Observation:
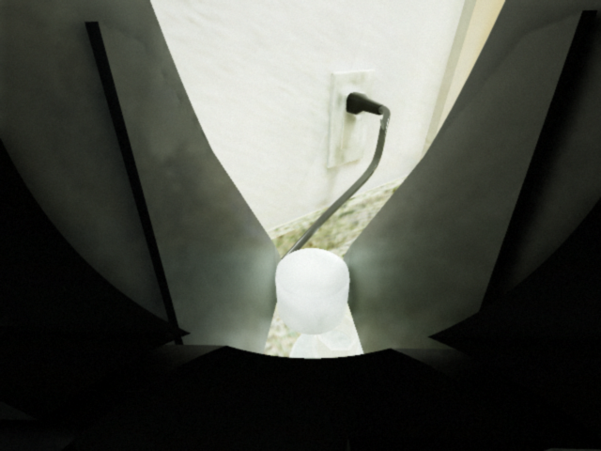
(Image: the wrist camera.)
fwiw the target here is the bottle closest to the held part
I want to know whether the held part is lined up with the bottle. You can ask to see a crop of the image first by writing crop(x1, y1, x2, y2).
crop(230, 200, 450, 420)
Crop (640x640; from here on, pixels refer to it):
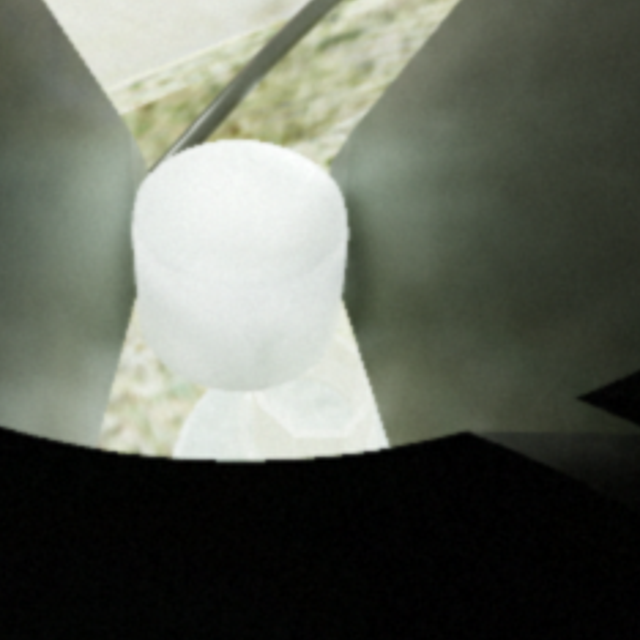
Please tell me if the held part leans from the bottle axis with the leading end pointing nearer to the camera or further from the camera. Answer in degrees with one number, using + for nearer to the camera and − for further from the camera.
4
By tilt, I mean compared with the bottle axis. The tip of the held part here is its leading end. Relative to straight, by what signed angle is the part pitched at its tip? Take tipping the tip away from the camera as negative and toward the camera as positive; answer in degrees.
+4°
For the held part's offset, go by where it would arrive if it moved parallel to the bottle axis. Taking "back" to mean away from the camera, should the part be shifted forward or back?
back
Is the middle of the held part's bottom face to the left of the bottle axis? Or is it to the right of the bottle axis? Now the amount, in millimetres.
left, 13 mm
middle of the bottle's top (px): (312, 378)
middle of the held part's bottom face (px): (237, 301)
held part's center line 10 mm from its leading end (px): (238, 251)
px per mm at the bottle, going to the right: 5.4
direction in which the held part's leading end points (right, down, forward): [0.01, 0.85, 0.53]
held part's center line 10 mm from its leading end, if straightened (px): (238, 255)
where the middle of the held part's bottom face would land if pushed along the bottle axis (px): (236, 432)
